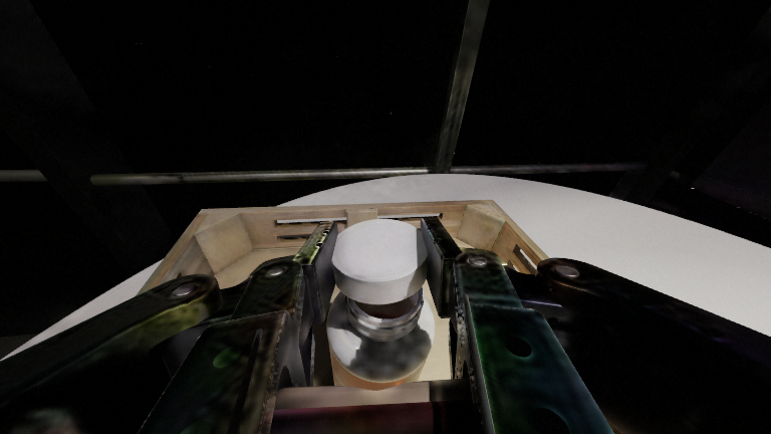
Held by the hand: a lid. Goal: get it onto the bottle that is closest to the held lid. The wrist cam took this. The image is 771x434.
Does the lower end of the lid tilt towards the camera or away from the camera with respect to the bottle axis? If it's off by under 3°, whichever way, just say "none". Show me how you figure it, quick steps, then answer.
If it were straight, the lid would be seen about 42° from end-on
It's seen about 47° from end-on
Its rear end leans 47 - 42 = 5° away from the camera, so its lower end points towards the camera
Final answer: towards

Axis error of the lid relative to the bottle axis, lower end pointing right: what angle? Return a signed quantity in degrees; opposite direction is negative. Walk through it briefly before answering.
Lower end at (380, 266)
10 mm back along its center line: (379, 247)
If it were straight, that would be at (382, 249)
The difference has a component of 3.0 px left
At about 2.49 px/mm, that's 3.0 / 2.49 = 1.2 mm
Its rear end leans asin(1.2 / 10) = 7° that way, so its lower end points right
Final answer: +7

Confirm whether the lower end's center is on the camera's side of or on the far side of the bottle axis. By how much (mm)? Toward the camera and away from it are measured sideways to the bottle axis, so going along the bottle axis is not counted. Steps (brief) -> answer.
Lower end at (380, 266), bottle at (385, 286)
Gap along the axis ≈ 13.3 mm
Pushed straight on, it lands at (378, 285)
Its miss has a component of 0.1 px away from the camera
Scale that way ≈ 1.81 px/mm
Offset = 0.1 / 1.81 = 0.1 mm
Final answer: 0.1 mm to the far side
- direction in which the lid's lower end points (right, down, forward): [0.04, 0.86, 0.52]
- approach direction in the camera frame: [-0.08, 0.80, 0.60]
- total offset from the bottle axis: 2.9 mm
